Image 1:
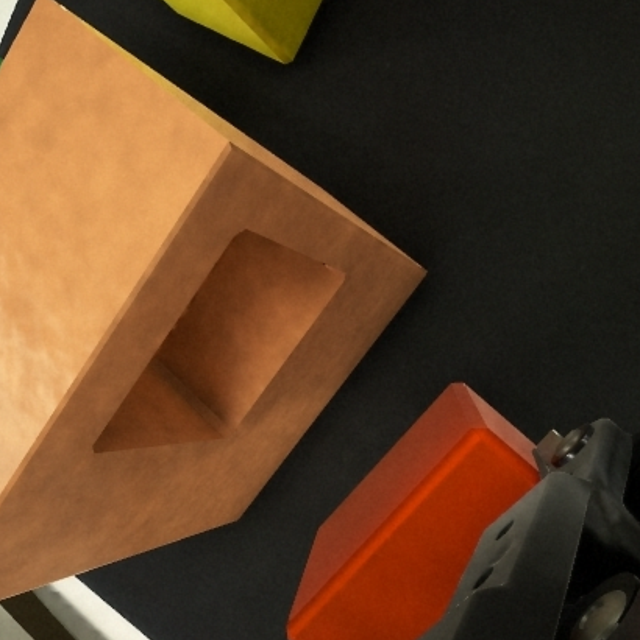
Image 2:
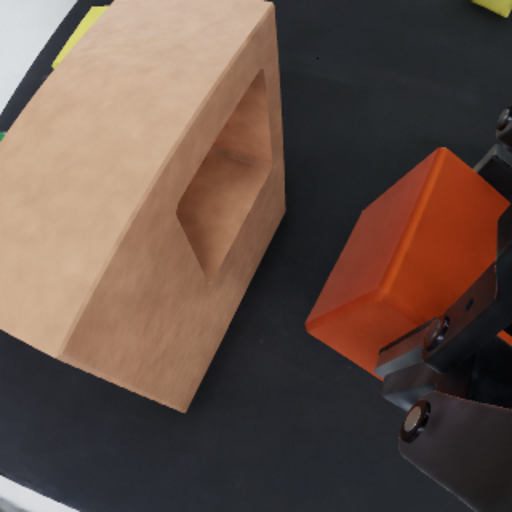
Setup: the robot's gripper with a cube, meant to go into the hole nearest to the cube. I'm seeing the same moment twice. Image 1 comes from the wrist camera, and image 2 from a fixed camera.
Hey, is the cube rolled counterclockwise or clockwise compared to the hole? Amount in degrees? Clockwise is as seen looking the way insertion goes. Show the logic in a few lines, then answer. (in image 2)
Across its leading end, its midline runs from (332, 313) to (397, 179)
Matched to the hole, that would run from (330, 314) to (399, 177)
So it's rolled about 3° clockwise
Answer: 3° clockwise

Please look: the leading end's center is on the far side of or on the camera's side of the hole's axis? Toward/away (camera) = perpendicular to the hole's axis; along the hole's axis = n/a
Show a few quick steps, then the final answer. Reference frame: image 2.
Image 2: leading end at (368, 240), hole at (234, 182)
Image 1: leading end at (379, 488), hole at (233, 353)
Let g be the gap along the axis, d the offset away from image 2's camera, and s the offset downward in image 2
s ≈ 1.8 mm
In image 2 it looks 39.6 mm out along the axis: 0.95 g + 0.32 d = 39.6
In image 1 it looks 0.3 mm across the axis (down is positive): -0.72 d + 0.7 s = 0.3
Solving: g = 41.2 mm, d = 1.3 mm
Answer: far side

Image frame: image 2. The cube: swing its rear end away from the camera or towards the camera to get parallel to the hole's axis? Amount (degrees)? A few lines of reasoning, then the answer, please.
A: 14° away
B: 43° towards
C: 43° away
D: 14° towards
If it were straight, the cube would be seen about 89° from end-on
It's seen about 103° from end-on
Its rear end leans 103 - 89 = 14° away from the camera, so its leading end points towards the camera
Answer: D

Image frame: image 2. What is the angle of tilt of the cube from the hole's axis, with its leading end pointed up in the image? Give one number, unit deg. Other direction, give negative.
12

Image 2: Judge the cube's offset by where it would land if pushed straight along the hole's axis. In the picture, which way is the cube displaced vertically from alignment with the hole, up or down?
Down
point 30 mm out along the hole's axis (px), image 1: (337, 447)
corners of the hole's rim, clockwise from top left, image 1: (240, 226), (348, 274), (229, 437), (86, 454)
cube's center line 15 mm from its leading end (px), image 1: (436, 536)
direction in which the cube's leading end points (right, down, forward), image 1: [-0.76, -0.65, -0.07]
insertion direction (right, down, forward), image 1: [-0.72, -0.64, 0.26]
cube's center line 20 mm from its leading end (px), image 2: (423, 280)
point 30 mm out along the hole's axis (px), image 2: (332, 218)
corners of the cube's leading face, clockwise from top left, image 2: (361, 209), (442, 141), (378, 291), (300, 328)
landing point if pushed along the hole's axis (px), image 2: (233, 189)
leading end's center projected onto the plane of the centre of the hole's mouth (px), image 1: (236, 357)
